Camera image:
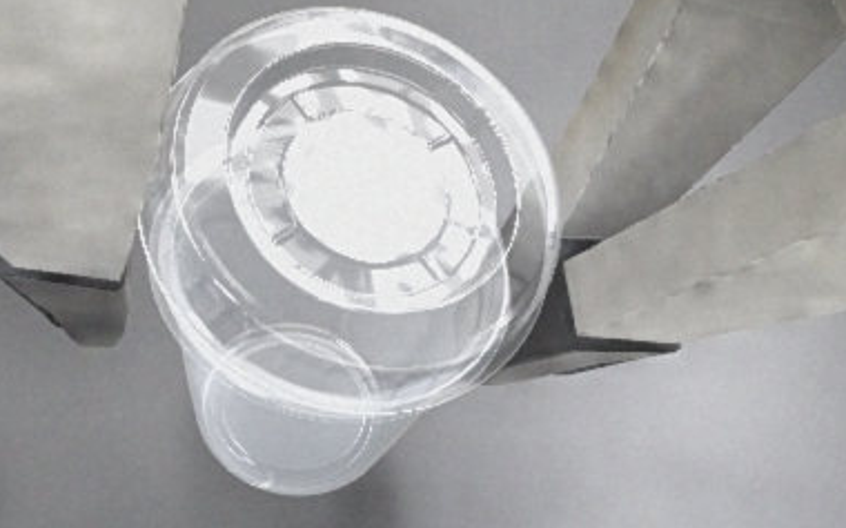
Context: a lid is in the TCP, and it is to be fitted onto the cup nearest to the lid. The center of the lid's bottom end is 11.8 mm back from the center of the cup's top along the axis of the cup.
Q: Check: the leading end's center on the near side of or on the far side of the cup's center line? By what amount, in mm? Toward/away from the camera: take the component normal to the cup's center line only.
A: 2.5 mm to the near side
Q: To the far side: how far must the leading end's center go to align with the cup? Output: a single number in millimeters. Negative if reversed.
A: 2.5
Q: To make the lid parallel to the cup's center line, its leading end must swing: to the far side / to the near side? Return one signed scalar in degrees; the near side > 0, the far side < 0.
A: 9
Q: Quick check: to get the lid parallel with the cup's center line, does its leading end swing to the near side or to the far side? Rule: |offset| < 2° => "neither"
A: Near side
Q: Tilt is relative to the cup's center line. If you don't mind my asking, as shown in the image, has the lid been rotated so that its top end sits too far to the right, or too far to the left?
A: Its top end sits 9° too far to the right.
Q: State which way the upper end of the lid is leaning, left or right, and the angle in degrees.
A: Right, 9 degrees
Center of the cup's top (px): [336, 253]
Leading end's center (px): [353, 205]
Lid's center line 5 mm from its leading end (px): [367, 183]
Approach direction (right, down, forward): [-0.19, 0.65, 0.74]
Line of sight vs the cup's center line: 39°
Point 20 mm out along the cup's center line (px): [369, 137]
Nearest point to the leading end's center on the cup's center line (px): [354, 188]
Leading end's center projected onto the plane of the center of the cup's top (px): [334, 270]
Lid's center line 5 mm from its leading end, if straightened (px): [361, 175]
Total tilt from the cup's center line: 13°
